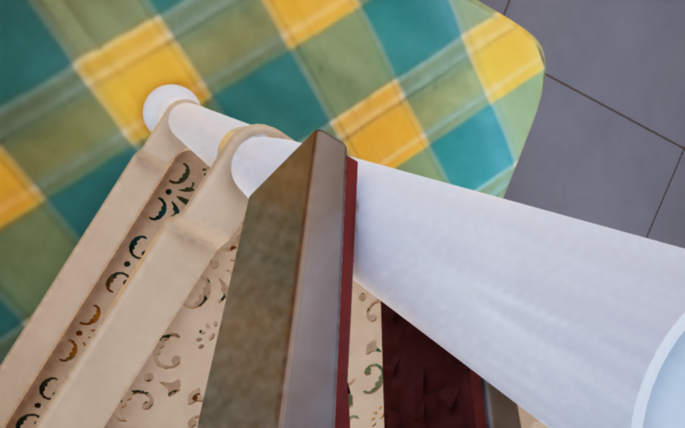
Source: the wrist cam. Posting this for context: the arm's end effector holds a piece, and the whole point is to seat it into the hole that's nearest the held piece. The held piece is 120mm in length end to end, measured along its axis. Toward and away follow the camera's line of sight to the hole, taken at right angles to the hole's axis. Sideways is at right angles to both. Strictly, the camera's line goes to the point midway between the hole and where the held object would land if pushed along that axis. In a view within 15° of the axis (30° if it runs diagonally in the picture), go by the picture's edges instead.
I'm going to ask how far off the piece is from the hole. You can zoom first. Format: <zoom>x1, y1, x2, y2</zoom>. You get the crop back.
<zoom>190, 100, 350, 260</zoom>
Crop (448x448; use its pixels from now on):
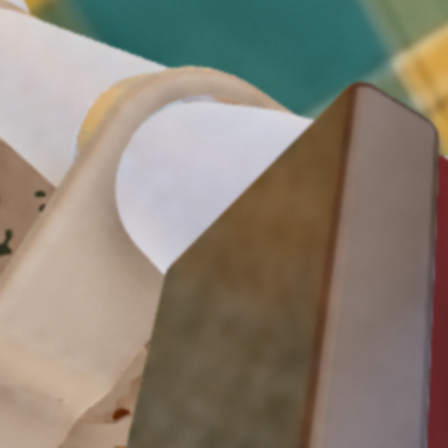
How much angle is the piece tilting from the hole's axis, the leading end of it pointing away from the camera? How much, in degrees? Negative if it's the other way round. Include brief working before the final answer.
If it were straight, the piece would be seen about 18° from end-on
It's seen about 17° from end-on
Its rear end leans 18 - 17 = 1° towards the camera, so its leading end points away from the camera
Answer: +1
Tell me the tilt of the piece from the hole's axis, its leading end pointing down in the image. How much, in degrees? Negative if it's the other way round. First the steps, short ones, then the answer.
Leading end at (199, 187)
10 mm back along its center line: (231, 203)
If it were straight, that would be at (231, 206)
The difference has a component of 3.2 px up in the image
At about 12.05 px/mm, that's 3.2 / 12.05 = 0.3 mm
Its rear end leans asin(0.3 / 10) = 2° that way, so its leading end points down in the image
Answer: +2
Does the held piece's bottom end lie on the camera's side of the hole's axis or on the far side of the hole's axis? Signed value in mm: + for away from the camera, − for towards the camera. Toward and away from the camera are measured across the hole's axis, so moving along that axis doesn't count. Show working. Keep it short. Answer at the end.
Leading end at (199, 187), hole at (206, 184)
Gap along the axis ≈ 4.4 mm
Pushed straight in, it lands at (186, 179)
Its miss has a component of 19.4 px towards the camera
Scale that way ≈ 10.62 px/mm
Offset = 19.4 / 10.62 = 1.8 mm
Answer: -1.8
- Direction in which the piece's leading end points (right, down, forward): [-0.39, -0.20, 0.90]
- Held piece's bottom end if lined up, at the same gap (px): (219, 192)
